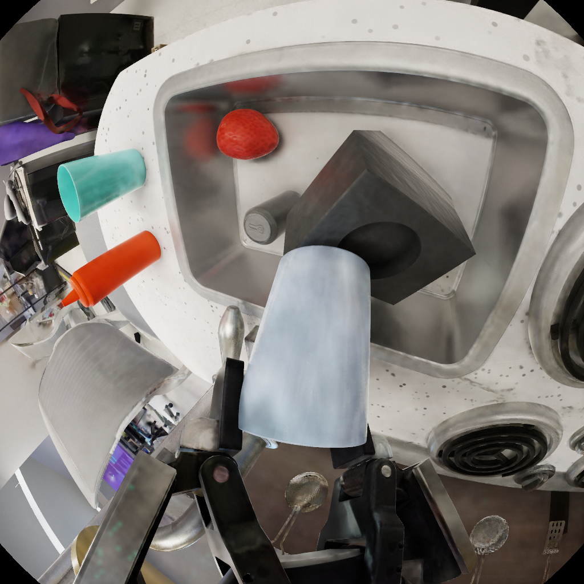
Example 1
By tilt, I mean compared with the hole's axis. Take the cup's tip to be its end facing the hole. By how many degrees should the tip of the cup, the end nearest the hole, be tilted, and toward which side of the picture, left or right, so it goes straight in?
8° to the left
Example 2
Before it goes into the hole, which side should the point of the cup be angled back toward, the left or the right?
It should be angled back toward the left.
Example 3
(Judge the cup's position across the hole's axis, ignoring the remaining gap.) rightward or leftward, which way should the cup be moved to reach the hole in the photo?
rightward
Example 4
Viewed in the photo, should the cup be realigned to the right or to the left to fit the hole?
Right
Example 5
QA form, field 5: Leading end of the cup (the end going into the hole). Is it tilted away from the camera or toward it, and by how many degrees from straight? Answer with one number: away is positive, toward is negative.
-8°
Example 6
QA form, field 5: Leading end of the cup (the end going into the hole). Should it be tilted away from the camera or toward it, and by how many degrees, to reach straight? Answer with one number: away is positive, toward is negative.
8°
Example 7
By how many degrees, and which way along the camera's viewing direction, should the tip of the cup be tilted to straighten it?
8° away from the camera
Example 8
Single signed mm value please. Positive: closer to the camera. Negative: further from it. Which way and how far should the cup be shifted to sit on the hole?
-10.1
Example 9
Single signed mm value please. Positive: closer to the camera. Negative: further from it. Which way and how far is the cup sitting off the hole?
10.1
